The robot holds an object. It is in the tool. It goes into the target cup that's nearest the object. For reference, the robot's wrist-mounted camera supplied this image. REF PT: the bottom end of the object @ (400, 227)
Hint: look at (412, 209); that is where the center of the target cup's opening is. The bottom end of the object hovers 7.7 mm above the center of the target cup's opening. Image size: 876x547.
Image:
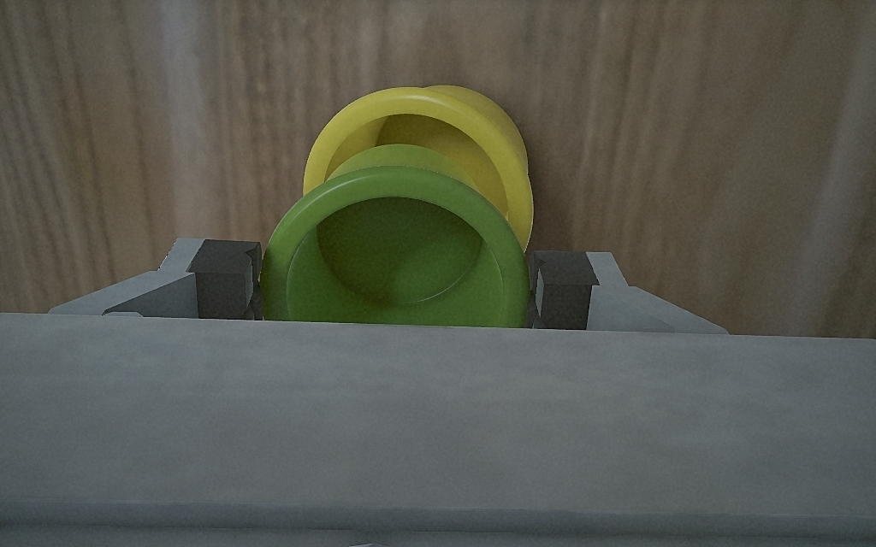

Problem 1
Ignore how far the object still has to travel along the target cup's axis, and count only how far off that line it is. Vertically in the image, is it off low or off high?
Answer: Low

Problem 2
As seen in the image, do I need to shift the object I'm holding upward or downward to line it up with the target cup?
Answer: upward

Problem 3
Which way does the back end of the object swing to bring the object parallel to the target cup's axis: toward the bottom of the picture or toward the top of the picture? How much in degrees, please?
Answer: Up, 0.9 degrees

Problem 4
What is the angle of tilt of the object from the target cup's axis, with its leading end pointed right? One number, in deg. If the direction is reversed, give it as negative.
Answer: -14.7

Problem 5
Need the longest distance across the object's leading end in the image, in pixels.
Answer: 175 px

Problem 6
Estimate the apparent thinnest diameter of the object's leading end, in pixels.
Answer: 161 px

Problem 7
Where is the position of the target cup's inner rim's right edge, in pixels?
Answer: (508, 217)

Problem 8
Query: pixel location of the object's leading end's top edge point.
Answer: (398, 143)

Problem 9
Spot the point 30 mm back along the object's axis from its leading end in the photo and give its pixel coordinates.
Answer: (396, 285)

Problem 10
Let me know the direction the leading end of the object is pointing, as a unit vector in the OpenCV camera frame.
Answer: [-0.01, -0.42, 0.91]

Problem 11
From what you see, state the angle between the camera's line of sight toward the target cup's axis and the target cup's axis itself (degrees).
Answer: 25.3 degrees

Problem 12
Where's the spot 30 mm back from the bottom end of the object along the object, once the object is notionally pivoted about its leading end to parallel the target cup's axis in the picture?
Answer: (357, 281)

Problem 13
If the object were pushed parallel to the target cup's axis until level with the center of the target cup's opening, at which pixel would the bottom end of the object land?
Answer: (409, 216)
